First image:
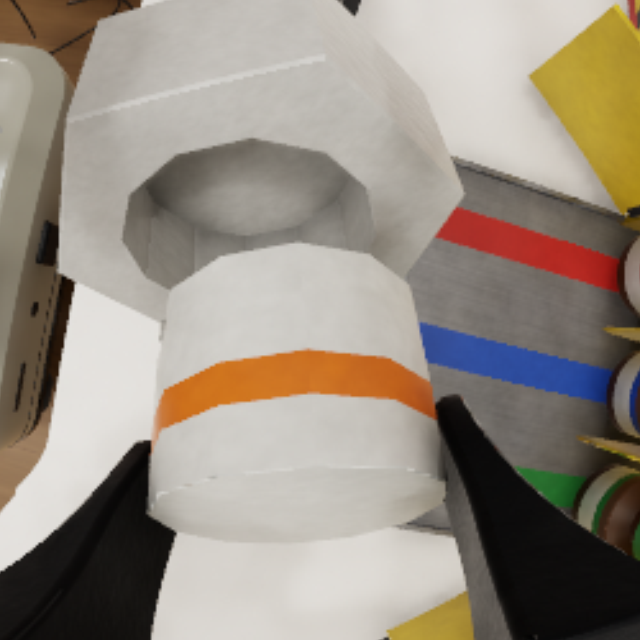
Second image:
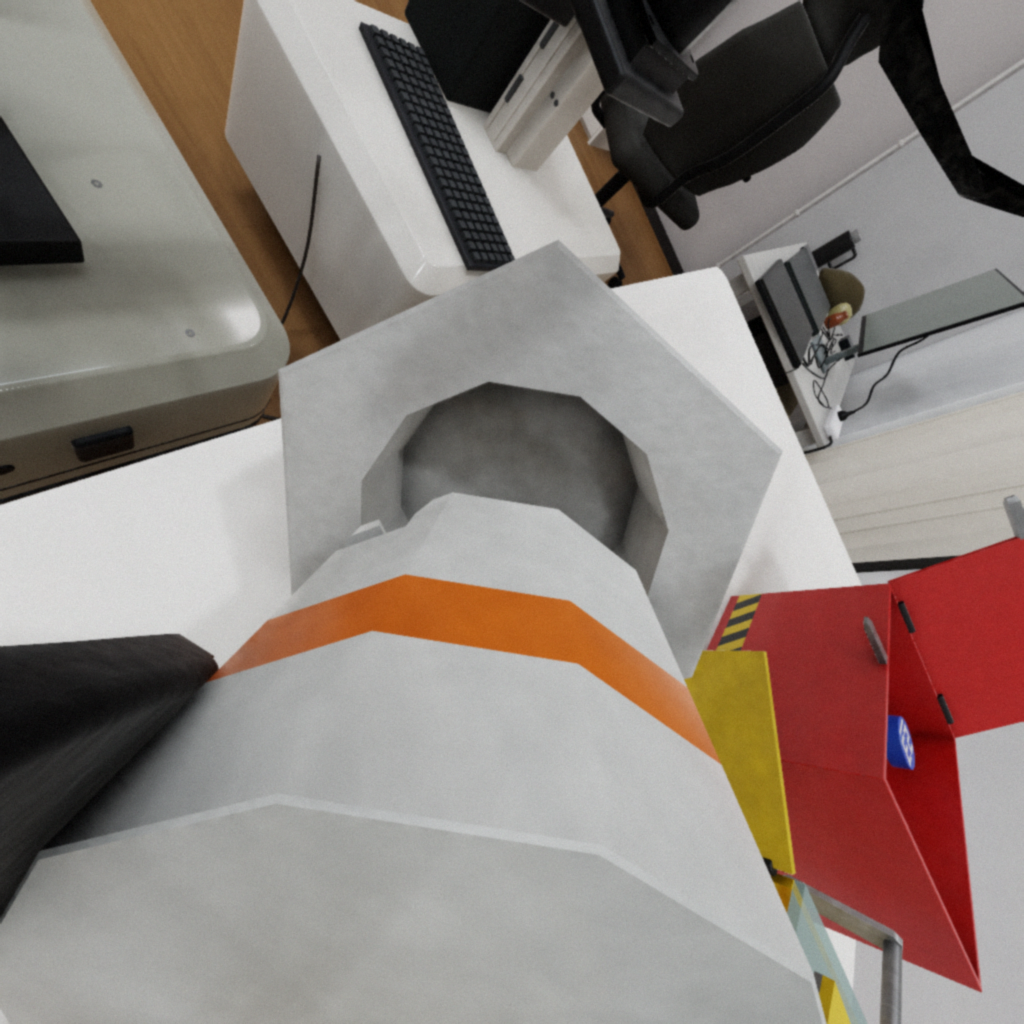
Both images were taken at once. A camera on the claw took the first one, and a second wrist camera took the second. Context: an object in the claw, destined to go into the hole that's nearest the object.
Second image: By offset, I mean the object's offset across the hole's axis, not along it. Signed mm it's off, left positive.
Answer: 1.5 mm
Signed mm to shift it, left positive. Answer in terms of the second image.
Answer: -1.5 mm
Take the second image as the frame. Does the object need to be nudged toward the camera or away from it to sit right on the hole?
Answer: Toward it
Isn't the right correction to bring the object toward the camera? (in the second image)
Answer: Yes
